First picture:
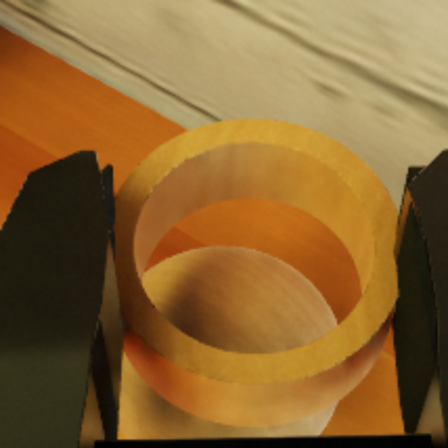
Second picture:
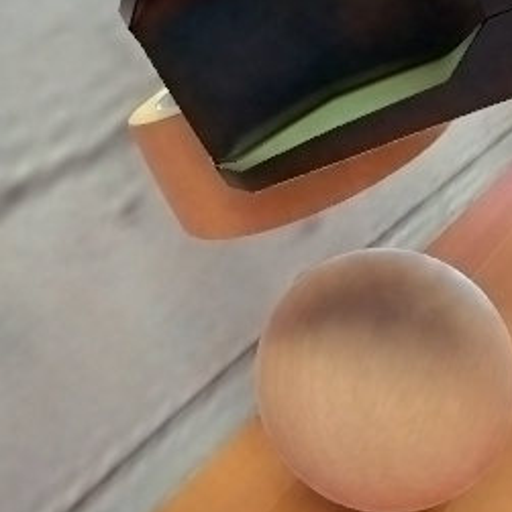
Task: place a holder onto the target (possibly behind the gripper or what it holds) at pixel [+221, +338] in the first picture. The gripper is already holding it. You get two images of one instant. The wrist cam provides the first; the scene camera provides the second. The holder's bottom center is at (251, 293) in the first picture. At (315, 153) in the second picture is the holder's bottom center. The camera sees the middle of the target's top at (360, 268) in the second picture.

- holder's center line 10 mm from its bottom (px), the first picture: (253, 261)
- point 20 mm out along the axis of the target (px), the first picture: (224, 312)
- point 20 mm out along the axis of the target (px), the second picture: (334, 132)
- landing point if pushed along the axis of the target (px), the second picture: (336, 257)
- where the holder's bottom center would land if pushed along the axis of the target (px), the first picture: (247, 315)

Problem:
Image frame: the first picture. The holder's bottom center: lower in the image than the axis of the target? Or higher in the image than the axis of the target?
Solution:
higher

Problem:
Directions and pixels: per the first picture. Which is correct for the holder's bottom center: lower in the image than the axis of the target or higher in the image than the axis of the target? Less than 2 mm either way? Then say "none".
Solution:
higher

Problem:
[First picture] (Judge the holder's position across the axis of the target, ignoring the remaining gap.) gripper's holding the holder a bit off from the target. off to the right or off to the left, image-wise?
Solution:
to the right

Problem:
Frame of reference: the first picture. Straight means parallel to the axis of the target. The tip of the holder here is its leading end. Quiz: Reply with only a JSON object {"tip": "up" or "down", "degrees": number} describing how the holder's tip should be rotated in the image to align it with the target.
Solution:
{"tip": "up", "degrees": 13}

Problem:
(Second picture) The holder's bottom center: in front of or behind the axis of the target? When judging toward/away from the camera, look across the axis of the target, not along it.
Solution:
behind

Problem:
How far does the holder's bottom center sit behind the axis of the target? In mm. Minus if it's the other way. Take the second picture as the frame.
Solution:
4.6
